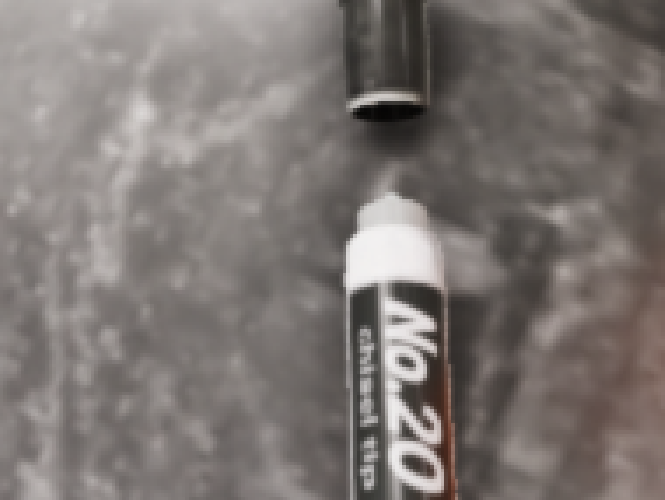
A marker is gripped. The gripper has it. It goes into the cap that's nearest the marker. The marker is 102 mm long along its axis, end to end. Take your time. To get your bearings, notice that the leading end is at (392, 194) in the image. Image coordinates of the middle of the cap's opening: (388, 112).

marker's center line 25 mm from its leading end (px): (396, 319)
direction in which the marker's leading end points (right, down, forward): [-0.05, -0.98, 0.21]
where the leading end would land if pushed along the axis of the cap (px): (387, 112)
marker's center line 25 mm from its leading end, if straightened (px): (399, 328)
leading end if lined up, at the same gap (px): (393, 194)
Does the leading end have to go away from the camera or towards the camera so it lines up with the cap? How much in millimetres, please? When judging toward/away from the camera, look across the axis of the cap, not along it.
Unclear from this view: probably between 5.0 mm towards and 5.0 mm away. A closer look or another angle would help.
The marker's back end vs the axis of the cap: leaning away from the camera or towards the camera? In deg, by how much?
17° towards
